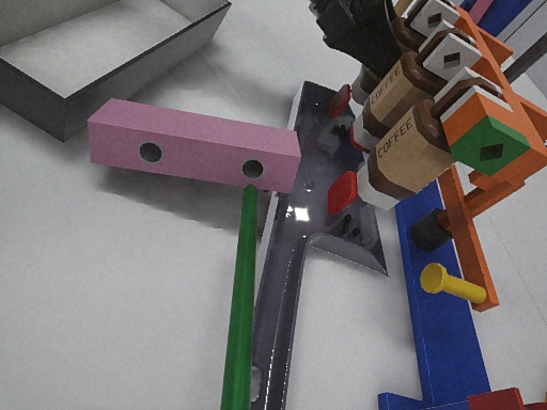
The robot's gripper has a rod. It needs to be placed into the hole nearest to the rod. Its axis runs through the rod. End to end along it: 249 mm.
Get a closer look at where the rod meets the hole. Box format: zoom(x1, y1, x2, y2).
zoom(210, 130, 320, 240)
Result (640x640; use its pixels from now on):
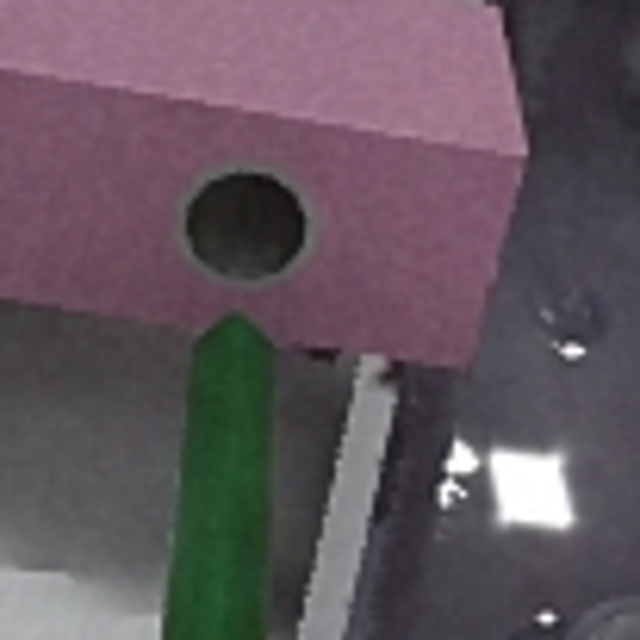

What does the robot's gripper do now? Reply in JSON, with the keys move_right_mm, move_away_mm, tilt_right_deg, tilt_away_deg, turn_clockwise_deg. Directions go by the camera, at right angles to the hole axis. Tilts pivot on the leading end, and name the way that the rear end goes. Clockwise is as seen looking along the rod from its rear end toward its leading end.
{"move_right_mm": 0.6, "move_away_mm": -3.0, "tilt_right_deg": 1, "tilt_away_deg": 1, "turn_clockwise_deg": 0}

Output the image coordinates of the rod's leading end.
(236, 323)

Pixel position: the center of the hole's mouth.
(246, 226)

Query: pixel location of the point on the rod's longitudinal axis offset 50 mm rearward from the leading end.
(215, 614)

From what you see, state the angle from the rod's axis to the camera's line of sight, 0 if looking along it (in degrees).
30 deg

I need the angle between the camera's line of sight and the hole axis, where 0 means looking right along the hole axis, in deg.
29 deg

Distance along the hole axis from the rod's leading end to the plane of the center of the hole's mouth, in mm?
16 mm

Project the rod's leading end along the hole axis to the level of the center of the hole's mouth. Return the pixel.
(239, 250)
